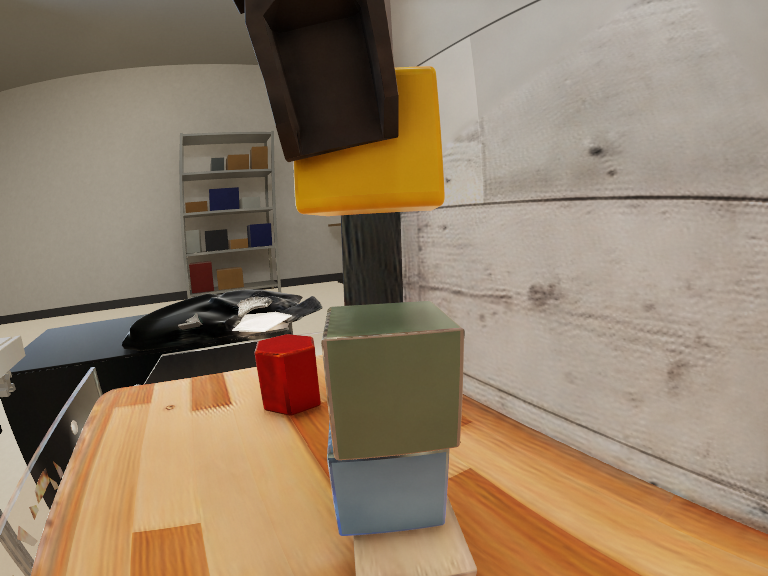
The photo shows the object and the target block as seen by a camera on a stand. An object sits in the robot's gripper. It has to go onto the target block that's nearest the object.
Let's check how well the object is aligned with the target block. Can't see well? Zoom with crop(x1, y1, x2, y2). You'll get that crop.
crop(230, 90, 560, 420)
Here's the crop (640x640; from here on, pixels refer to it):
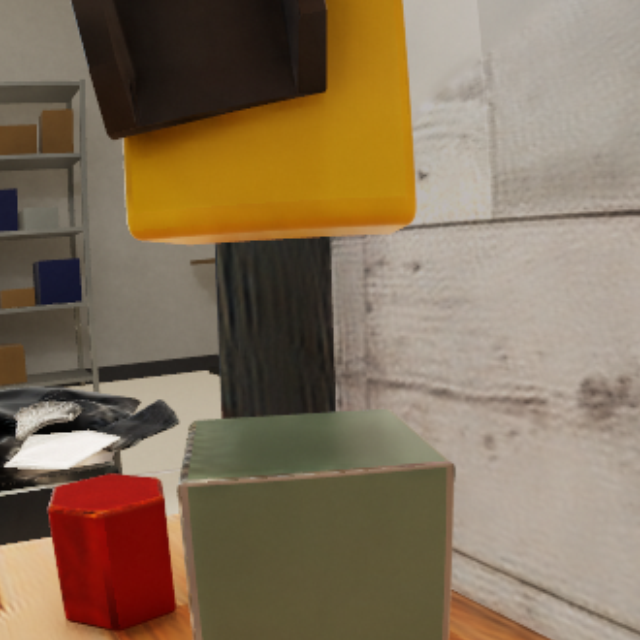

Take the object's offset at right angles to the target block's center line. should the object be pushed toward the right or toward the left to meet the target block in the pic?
toward the right

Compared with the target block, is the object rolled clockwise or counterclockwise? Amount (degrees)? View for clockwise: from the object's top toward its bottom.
clockwise, 10 degrees

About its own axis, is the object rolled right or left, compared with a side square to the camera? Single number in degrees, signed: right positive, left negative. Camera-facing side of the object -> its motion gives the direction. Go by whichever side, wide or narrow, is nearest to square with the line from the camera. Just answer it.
-5

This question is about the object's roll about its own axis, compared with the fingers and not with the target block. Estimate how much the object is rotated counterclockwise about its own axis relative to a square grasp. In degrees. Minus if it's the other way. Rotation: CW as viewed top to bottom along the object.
-9

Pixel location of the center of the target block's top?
(303, 438)

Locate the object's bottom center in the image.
(281, 235)

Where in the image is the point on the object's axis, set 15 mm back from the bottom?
(274, 111)

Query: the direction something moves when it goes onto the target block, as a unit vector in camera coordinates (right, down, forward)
[0.04, 0.99, 0.17]

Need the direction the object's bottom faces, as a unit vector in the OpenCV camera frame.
[0.05, 0.98, 0.17]

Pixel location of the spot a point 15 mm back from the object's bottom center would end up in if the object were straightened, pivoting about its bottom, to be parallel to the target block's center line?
(275, 111)
